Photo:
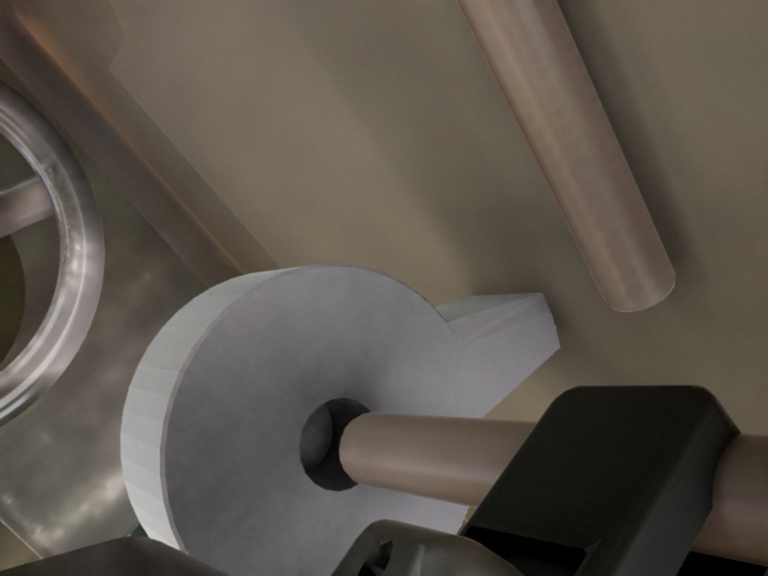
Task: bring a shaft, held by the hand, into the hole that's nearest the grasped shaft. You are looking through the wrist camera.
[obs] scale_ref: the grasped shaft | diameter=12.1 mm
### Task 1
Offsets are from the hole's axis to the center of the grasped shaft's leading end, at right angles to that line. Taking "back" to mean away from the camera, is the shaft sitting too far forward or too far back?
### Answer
too far back
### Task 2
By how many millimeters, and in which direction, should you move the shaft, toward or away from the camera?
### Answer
1.9 mm toward the camera
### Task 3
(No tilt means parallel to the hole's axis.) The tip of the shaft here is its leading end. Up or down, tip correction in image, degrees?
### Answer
Up 3°
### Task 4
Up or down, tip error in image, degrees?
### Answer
Down 3°
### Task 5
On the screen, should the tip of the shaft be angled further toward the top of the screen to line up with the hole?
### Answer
Yes
